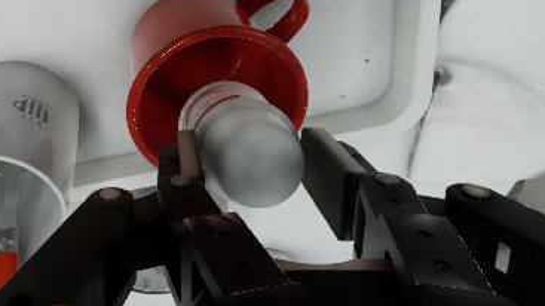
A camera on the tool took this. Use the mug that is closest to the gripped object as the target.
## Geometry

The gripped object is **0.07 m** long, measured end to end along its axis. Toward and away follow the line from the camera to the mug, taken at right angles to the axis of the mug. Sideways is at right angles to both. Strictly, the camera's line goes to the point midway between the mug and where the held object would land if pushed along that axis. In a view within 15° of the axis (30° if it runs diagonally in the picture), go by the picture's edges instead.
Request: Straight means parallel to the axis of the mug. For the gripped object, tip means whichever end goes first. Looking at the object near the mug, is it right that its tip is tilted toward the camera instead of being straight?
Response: No
